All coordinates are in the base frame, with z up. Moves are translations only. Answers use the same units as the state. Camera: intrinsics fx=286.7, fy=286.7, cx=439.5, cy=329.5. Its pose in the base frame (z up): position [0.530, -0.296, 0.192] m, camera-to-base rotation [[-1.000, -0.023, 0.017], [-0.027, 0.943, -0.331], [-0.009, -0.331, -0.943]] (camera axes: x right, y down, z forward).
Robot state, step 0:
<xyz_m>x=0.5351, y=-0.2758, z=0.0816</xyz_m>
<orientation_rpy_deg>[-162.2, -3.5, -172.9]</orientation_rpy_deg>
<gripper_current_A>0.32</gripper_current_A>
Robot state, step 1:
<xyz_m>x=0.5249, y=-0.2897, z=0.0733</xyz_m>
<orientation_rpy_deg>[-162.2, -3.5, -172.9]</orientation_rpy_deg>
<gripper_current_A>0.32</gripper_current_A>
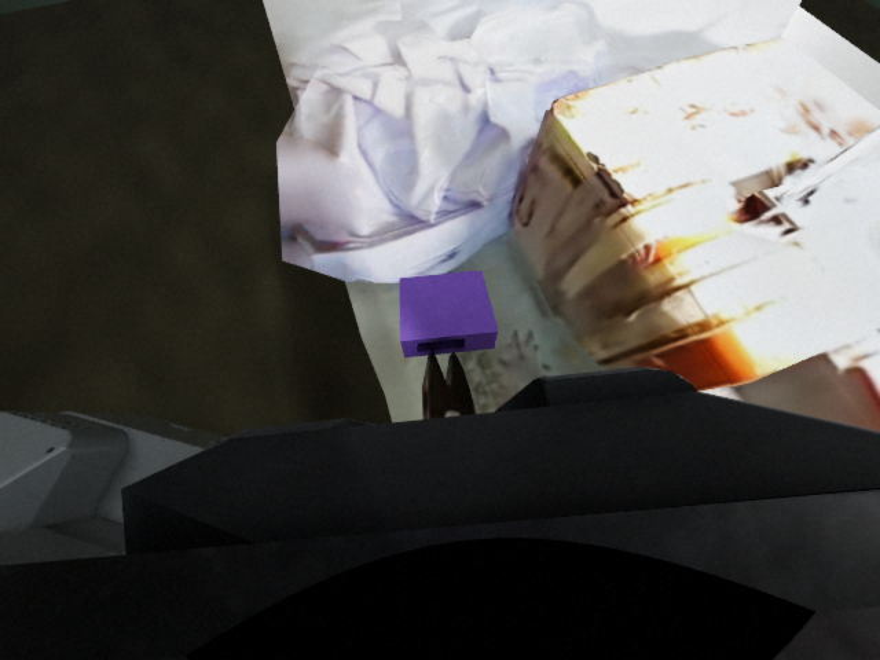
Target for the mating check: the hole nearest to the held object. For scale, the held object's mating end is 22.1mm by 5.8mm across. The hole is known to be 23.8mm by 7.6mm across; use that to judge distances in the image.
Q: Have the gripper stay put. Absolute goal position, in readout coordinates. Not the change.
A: x=0.5249, y=-0.2897, z=0.0733
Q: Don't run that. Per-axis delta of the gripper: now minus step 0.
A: x=-0.0102, y=-0.0139, z=-0.0083
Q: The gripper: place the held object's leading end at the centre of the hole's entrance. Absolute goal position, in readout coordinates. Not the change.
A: x=0.5253, y=-0.2934, z=0.0725
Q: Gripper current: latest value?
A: 0.32 A
